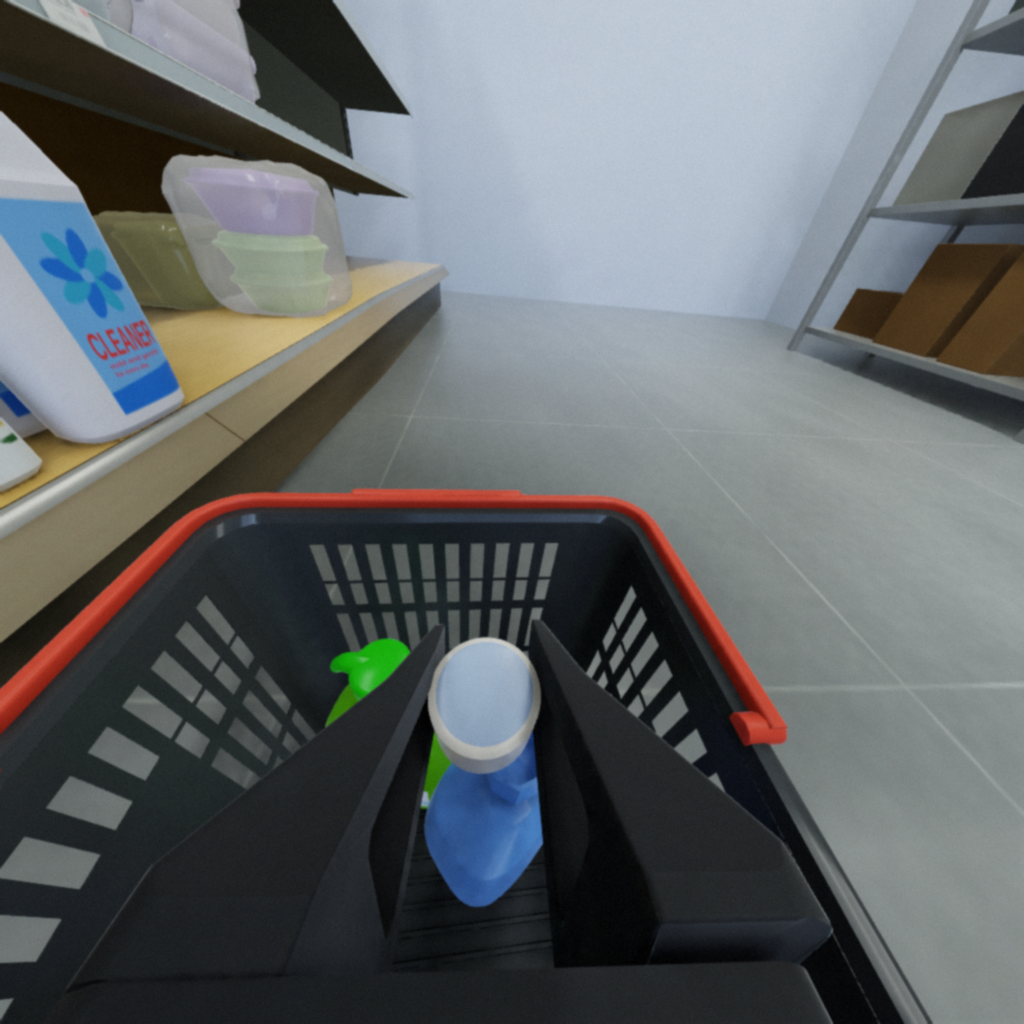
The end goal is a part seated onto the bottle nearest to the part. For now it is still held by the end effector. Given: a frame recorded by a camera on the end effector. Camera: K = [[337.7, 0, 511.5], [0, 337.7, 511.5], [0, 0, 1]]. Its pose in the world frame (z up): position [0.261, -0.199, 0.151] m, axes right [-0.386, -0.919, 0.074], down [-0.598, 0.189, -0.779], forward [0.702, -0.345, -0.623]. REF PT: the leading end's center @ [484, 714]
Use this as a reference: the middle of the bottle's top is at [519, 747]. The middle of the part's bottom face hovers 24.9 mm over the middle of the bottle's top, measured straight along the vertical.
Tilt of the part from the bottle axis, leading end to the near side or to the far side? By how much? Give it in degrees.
5.4° to the far side
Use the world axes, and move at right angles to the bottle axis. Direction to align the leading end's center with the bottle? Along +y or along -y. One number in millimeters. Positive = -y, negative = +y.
11.4
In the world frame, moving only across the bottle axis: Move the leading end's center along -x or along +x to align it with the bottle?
-x
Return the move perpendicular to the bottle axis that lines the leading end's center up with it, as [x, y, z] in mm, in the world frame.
[-6.0, -11.4, 0.0]
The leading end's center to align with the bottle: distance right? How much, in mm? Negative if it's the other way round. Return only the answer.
12.8
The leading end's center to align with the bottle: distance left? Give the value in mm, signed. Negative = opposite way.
-12.8
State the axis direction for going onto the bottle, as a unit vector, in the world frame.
[0.00, 0.00, -1.00]
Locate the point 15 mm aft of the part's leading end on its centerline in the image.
[484, 697]
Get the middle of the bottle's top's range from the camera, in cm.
14.4 cm
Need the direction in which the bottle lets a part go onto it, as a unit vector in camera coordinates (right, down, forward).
[-0.07, 0.78, 0.62]
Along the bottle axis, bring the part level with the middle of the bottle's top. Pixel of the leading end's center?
[482, 742]
